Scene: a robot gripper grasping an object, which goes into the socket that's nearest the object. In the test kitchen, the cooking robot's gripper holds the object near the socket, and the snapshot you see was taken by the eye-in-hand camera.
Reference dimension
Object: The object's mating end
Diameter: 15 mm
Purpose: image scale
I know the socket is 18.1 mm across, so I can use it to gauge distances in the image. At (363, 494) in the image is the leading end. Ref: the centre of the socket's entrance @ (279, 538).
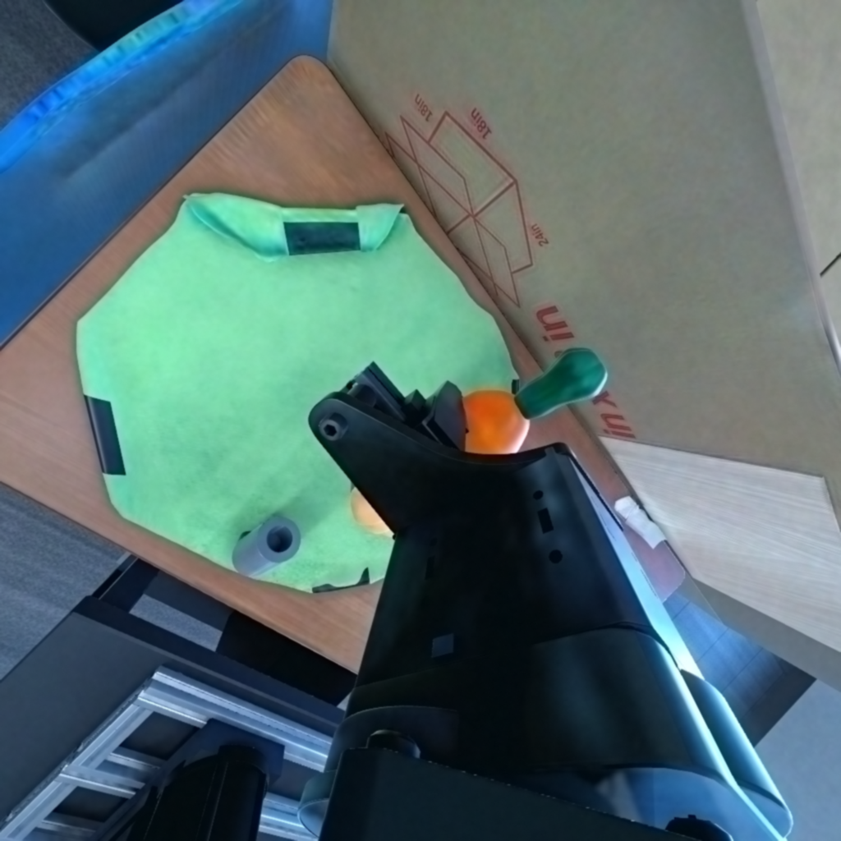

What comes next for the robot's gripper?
Shift the object 3.2 mm up in the image and 2.8 mm away from the camera. Then push it straight in.
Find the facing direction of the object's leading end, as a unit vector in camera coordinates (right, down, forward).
[-0.71, 0.49, 0.51]
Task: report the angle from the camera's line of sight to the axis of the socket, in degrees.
28 degrees
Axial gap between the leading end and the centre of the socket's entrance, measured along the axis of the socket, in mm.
96.8 mm
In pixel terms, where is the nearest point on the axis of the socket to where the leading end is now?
(363, 486)
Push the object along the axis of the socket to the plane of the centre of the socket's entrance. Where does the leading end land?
(278, 545)
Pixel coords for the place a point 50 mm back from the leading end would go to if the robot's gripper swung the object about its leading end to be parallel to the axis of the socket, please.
(432, 453)
